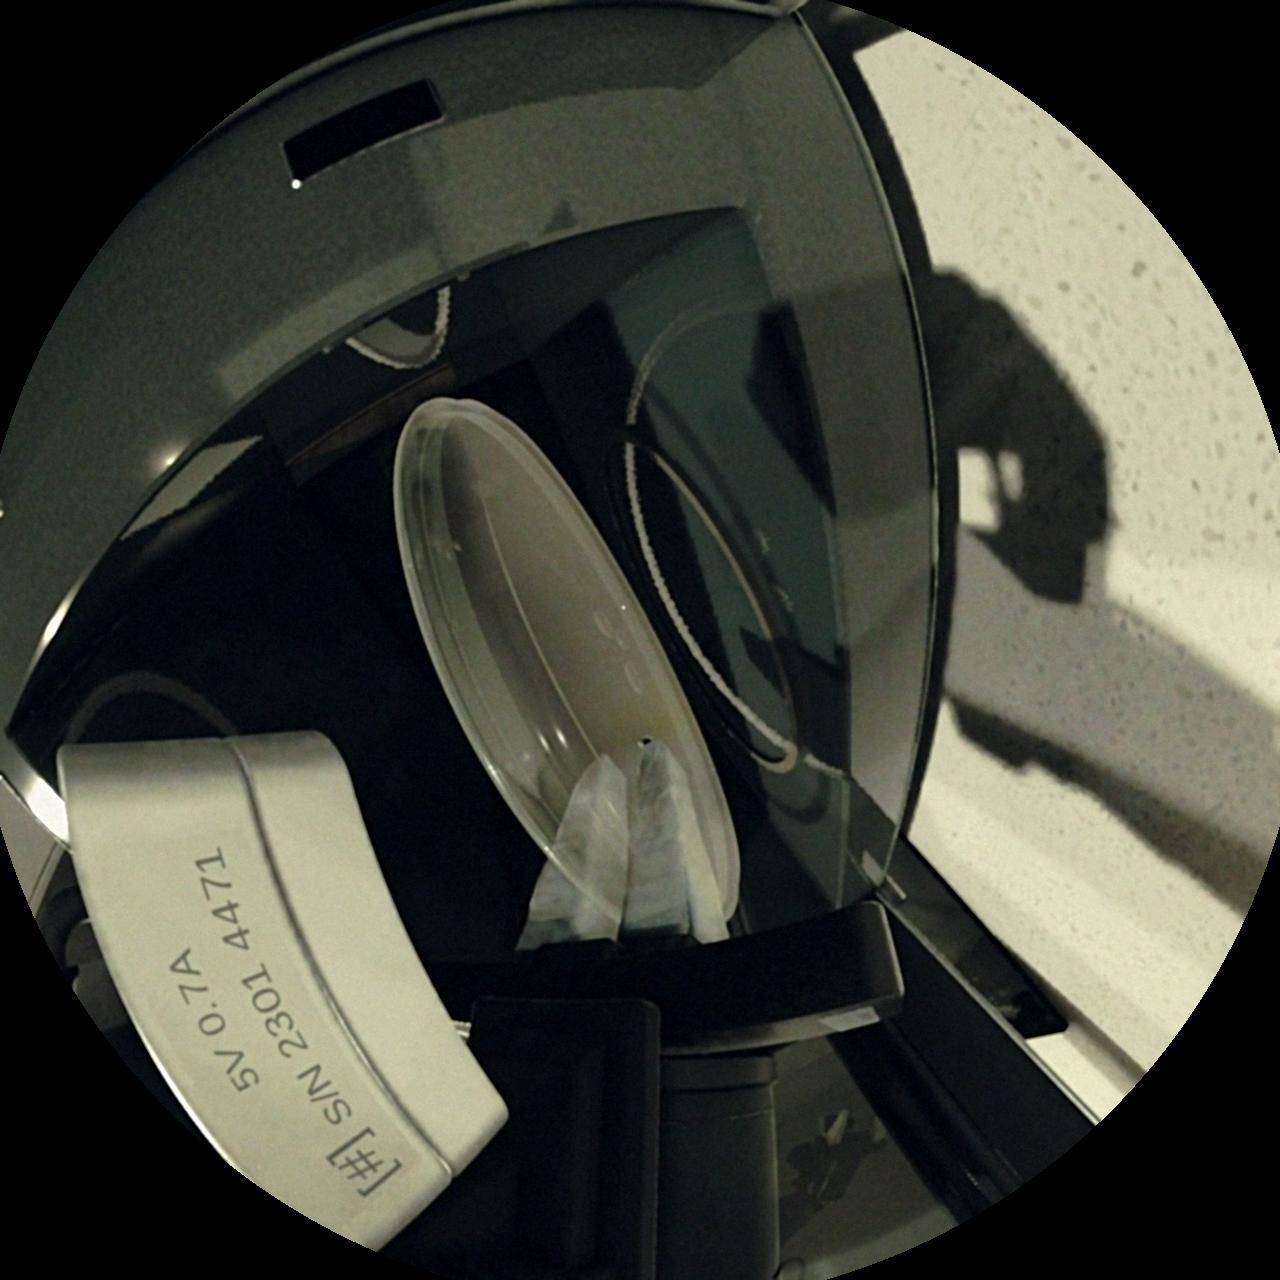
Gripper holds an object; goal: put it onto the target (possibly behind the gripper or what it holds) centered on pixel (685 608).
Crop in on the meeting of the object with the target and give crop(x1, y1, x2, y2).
crop(260, 250, 1010, 1000)
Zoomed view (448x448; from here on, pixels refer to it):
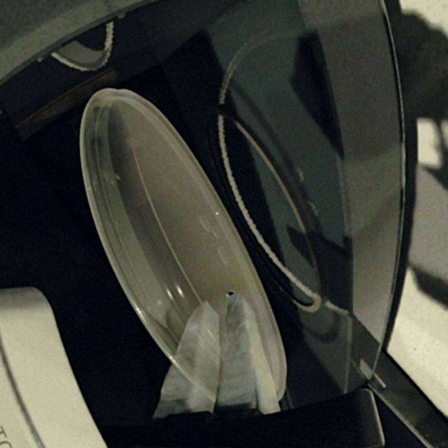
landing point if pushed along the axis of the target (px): (254,216)
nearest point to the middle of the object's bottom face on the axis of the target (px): (220,231)
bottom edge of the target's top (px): (302,309)
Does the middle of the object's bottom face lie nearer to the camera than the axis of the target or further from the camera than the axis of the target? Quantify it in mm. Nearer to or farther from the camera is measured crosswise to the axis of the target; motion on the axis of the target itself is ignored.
Can't tell exactly from this view: somewhere between 10.0 mm nearer and 7.0 mm further. I'd look again from closer, or from another side.
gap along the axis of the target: 31.7 mm
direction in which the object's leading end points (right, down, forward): [0.88, -0.45, -0.13]
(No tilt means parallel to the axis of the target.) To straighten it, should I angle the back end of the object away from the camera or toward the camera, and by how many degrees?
Toward the camera, 13 degrees
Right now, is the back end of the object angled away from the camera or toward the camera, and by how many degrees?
Away from the camera, 13 degrees
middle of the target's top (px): (253,213)
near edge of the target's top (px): (288,194)
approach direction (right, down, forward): [0.88, -0.46, 0.10]
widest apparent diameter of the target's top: 228 px
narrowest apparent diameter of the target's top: 57 px
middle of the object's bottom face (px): (221,233)
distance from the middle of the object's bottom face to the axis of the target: 2.0 mm
